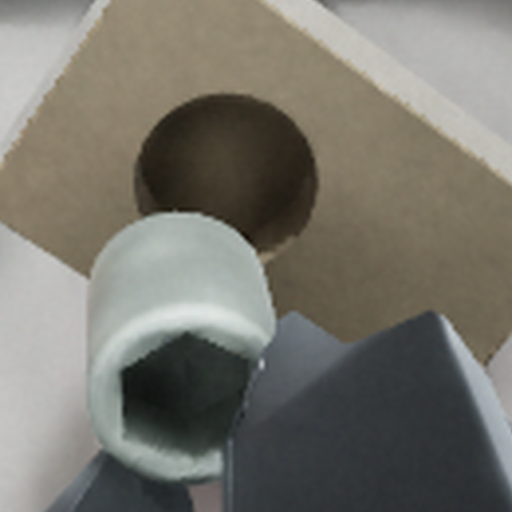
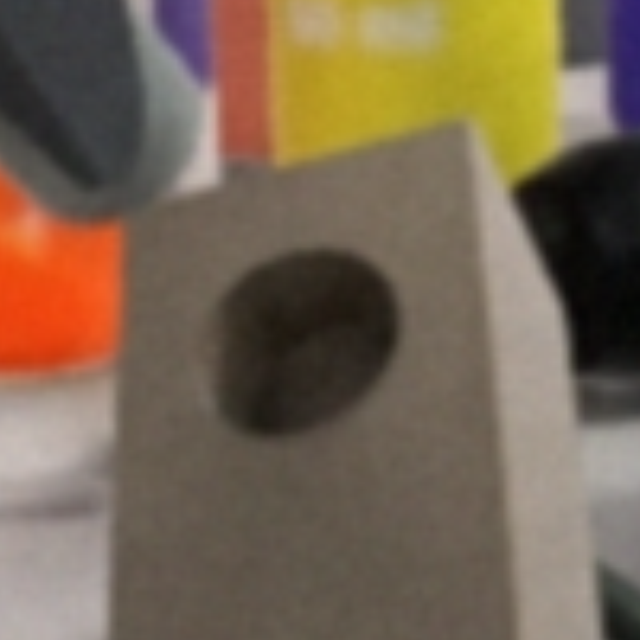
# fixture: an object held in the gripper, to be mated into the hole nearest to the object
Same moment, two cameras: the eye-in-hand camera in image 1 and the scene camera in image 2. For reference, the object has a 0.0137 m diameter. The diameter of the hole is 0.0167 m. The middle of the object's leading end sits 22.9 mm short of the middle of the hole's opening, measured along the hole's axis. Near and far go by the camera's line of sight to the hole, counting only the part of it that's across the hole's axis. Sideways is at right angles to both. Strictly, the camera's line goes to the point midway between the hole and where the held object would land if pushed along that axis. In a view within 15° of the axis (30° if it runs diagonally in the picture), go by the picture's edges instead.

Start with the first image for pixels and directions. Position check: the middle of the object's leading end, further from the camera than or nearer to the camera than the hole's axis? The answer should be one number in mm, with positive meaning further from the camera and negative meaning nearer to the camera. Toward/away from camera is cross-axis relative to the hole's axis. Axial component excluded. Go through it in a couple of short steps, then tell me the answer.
The first image: leading end at x=176, y=291, hole at x=226, y=184
The second image: leading end at x=117, y=144, hole at x=294, y=339
Let g be the gap along the axis, d the offset away from the first image's camera, and s the offset to the right in the first image
s ≈ -4.2 mm
In the first image it looks 8.0 mm out along the axis: 0.28 g + 0.96 d + 0.05 s = 8.0
In the second image it looks 17.7 mm out along the axis: 0.65 g - 0.13 d - 0.75 s = 17.7
Solving: g = 22.8 mm, d = 1.9 mm
=> 1.9
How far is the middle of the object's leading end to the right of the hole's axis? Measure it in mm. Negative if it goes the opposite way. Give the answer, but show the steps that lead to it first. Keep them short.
Leading end at x=176, y=291, hole at x=226, y=184
Gap along the axis ≈ 22.9 mm
Pushed straight in, it lands at x=180, y=204
Its miss has a component of 45.8 px to the left
Scale that way ≈ 10.96 px/mm
Offset = 45.8 / 10.96 = 4.2 mm
=> -4.2
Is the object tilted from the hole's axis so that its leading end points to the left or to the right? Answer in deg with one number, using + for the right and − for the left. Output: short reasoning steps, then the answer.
Leading end at x=176, y=291
10 mm back along its center line: x=183, y=351
If it were straight, that would be at x=174, y=341
The difference has a component of 8.8 px to the right
At about 14.1 px/mm, that's 8.8 / 14.1 = 0.6 mm
Its rear end leans asin(0.6 / 10) = 3° that way, so its leading end points to the left
=> -3
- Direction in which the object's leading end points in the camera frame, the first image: [-0.08, -0.46, 0.88]
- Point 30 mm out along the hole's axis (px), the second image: x=124, y=87
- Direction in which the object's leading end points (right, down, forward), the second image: [0.44, 0.45, 0.78]
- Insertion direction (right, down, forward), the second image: [0.42, 0.54, 0.73]
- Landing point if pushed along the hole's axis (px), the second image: x=245, y=327
